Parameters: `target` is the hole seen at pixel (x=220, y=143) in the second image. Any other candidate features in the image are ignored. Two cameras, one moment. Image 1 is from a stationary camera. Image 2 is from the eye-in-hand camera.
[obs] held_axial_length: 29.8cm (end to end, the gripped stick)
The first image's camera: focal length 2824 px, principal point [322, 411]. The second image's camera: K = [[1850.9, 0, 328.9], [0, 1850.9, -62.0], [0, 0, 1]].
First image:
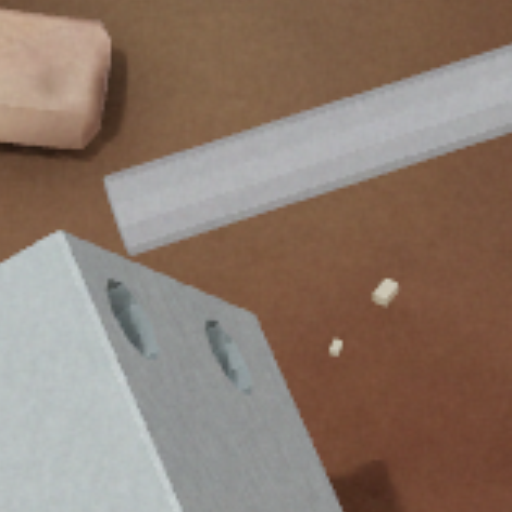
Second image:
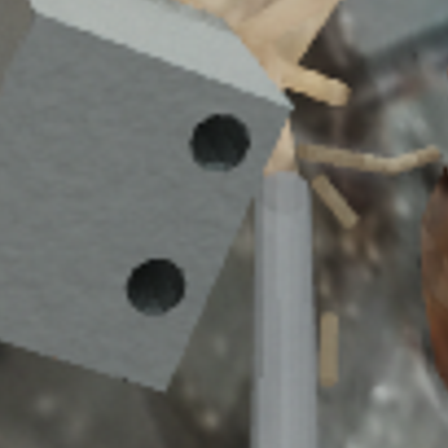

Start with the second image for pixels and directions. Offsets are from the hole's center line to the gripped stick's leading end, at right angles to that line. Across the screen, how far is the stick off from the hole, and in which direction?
7.9 mm to the right
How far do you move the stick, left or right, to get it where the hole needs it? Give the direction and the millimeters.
7.9 mm left
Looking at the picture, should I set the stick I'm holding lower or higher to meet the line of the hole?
higher
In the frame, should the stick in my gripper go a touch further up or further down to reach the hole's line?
up
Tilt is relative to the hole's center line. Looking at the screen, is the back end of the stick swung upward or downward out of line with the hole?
downward
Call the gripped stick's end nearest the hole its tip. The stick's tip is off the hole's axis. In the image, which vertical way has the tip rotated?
Up
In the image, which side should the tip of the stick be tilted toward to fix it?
Left
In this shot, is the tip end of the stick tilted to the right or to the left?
It's tilted to the right.
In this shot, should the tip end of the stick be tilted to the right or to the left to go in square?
It should be tilted to the left.
